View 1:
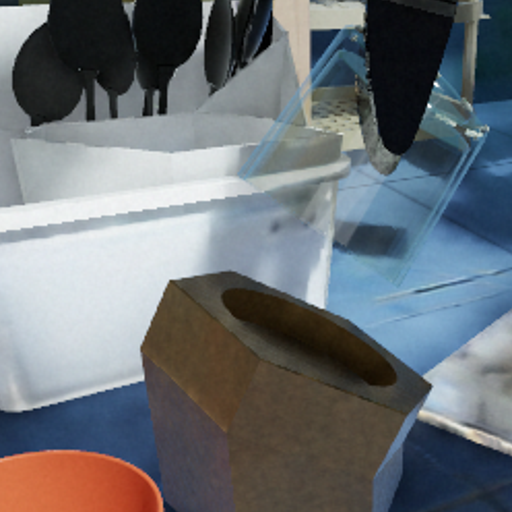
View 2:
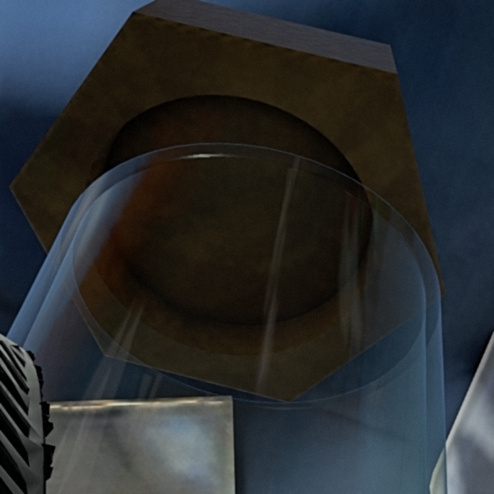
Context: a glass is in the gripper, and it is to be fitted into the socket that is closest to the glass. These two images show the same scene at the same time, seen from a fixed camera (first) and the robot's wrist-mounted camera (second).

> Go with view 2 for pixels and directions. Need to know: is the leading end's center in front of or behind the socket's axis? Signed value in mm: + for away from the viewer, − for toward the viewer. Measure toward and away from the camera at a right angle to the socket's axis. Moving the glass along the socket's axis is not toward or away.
-12.2

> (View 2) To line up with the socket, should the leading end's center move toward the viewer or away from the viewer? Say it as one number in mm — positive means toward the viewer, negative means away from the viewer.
-12.2

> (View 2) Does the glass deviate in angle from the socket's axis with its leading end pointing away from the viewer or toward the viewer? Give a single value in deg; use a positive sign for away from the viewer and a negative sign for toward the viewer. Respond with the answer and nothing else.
-12

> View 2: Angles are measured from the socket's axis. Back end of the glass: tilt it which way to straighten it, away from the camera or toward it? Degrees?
Toward the camera, 12°
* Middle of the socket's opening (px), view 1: [312, 336]
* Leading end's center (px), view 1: [320, 233]
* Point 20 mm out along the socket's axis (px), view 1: [333, 293]
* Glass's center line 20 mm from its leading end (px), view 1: [348, 189]
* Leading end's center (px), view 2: [243, 302]
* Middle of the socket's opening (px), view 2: [224, 241]
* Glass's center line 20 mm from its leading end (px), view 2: [223, 388]
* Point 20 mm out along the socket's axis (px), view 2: [208, 283]
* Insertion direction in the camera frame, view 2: [0.15, -0.50, 0.85]
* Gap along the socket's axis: 39.1 mm
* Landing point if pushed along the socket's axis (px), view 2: [267, 212]
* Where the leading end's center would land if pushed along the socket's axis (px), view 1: [278, 320]

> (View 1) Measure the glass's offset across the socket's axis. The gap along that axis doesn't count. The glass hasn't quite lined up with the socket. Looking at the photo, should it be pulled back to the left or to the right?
It should be pulled back to the right.

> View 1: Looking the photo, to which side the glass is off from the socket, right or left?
Left
